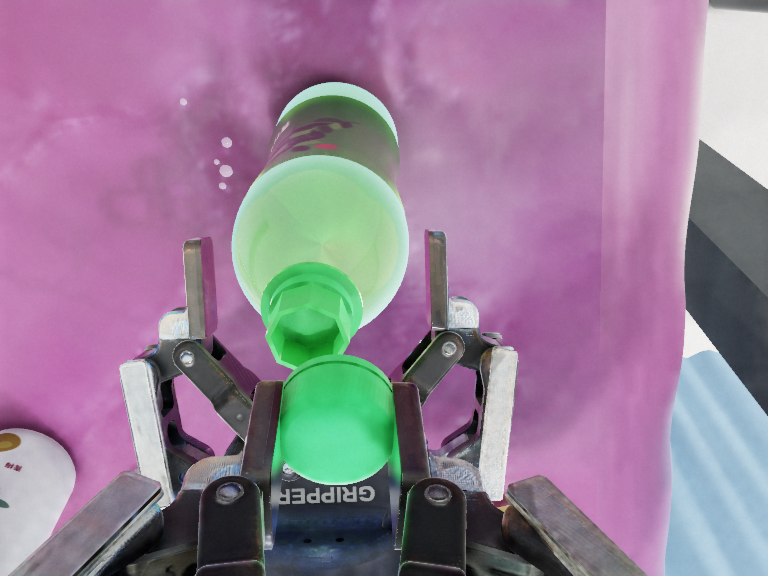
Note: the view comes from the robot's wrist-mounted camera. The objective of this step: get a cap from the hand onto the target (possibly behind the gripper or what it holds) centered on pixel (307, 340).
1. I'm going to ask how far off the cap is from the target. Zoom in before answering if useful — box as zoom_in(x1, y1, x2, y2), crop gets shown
zoom_in(230, 300, 460, 530)
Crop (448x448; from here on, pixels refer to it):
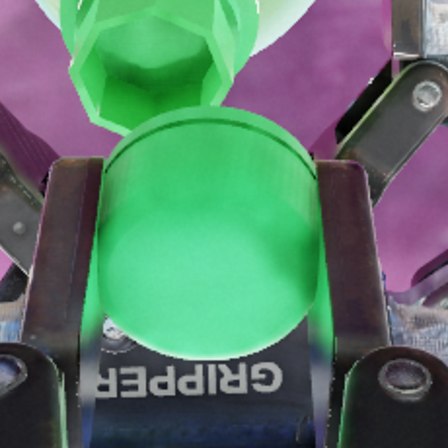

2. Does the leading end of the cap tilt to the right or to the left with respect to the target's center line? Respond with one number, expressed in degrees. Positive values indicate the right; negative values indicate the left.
0

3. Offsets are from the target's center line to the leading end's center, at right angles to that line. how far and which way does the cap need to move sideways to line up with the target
10.1 mm left

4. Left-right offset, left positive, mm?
-10.1 mm
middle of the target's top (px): (150, 77)
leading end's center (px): (210, 197)
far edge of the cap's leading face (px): (200, 282)
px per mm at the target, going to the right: 6.7
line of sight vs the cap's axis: 38°
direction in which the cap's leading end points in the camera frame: [-0.02, -0.49, 0.87]
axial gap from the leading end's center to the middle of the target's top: 28.7 mm
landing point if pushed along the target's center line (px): (218, 81)
